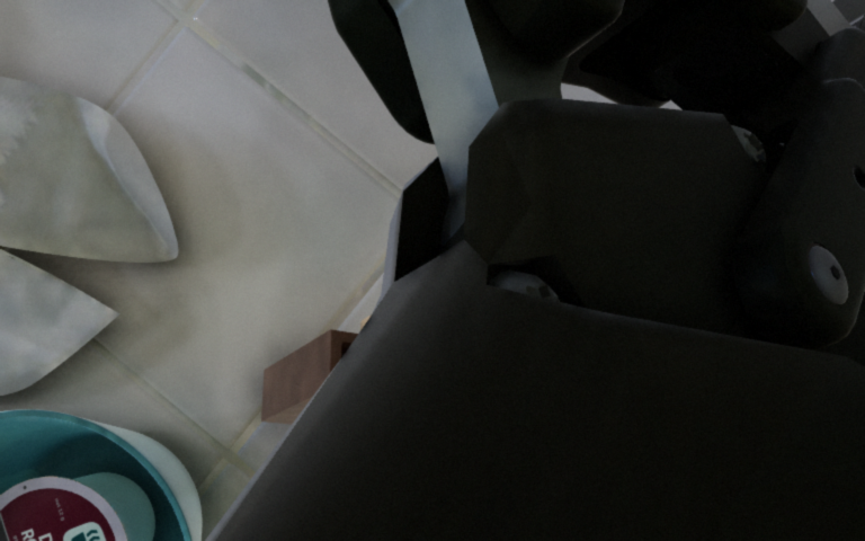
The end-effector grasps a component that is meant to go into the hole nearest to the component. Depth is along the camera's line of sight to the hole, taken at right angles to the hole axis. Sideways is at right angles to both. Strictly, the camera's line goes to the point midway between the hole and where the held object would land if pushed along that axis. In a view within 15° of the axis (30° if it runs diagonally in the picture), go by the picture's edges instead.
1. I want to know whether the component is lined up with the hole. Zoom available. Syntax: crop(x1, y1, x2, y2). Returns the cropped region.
crop(300, 270, 420, 390)
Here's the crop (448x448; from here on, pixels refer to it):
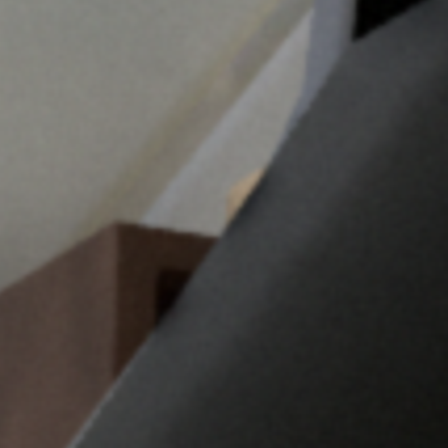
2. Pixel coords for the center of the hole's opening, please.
(177, 314)
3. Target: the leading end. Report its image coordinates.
(232, 216)
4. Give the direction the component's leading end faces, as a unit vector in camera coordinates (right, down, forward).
[-0.61, 0.36, 0.71]
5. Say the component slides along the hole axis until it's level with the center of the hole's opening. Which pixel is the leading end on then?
(193, 239)
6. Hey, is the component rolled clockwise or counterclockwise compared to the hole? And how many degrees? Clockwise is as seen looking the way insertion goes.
5 deg clockwise
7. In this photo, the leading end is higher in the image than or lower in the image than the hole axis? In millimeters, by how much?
5 mm higher
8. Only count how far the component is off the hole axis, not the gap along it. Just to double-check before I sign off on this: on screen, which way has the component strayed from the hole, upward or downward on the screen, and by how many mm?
Upward, 5 mm
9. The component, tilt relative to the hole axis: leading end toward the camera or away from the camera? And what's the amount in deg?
Can't tell exactly from this view: somewhere between 31 deg toward and 2 deg away. I'd look again from closer, or from another side.
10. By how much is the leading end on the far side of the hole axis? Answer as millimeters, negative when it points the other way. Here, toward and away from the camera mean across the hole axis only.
5
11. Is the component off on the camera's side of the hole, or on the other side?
the other side
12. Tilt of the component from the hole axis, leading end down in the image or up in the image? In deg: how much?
Unclear from this view: somewhere between 9 deg up and 24 deg down. A closer look or another angle would help.
